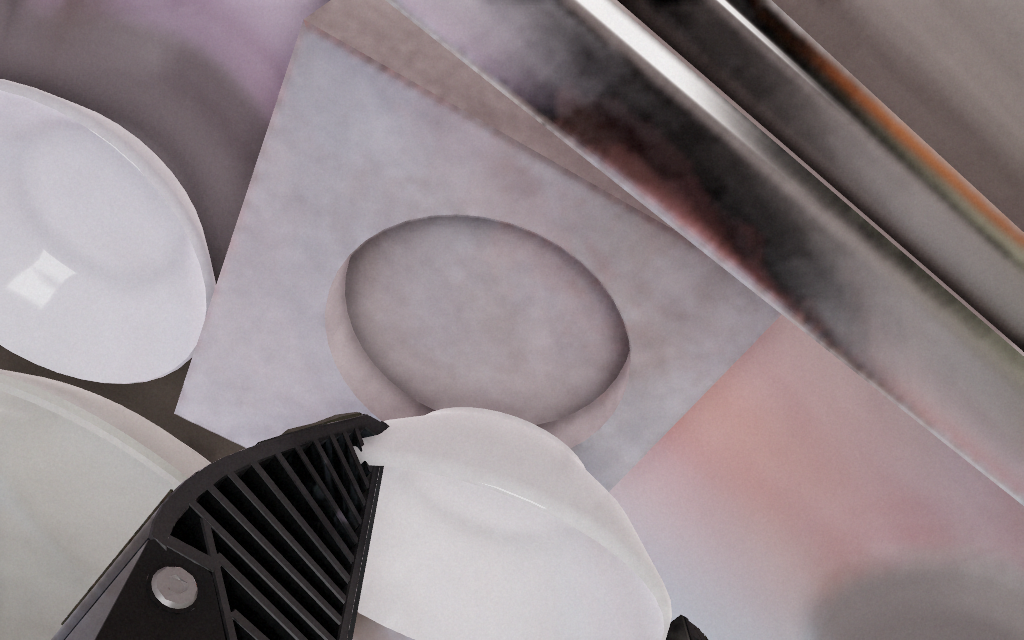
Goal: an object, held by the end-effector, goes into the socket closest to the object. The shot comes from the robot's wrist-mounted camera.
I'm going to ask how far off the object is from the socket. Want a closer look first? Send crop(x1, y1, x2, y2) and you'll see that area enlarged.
crop(200, 70, 770, 640)
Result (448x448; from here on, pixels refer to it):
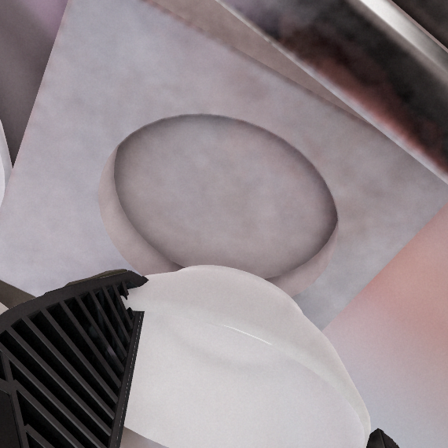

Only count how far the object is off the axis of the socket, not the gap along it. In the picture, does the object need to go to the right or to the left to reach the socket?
It needs to go to the left.

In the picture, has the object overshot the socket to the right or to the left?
It has overshot to the right.

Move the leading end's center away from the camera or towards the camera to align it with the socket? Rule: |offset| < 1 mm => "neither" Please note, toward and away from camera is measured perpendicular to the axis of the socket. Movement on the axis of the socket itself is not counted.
Towards

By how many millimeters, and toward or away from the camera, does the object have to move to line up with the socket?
17.7 mm toward the camera.

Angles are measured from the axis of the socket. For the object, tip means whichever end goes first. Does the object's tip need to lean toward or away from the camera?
It needs to lean away from the camera.

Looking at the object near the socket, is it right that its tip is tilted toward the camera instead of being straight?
Yes

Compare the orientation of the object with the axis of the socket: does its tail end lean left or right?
Left
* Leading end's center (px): (233, 311)
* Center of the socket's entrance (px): (215, 222)
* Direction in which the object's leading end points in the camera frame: [0.26, -0.71, 0.65]
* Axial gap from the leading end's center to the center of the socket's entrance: 9.0 mm
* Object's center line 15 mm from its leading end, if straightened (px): (220, 360)
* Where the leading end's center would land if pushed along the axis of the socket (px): (240, 285)
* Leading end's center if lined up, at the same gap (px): (206, 246)
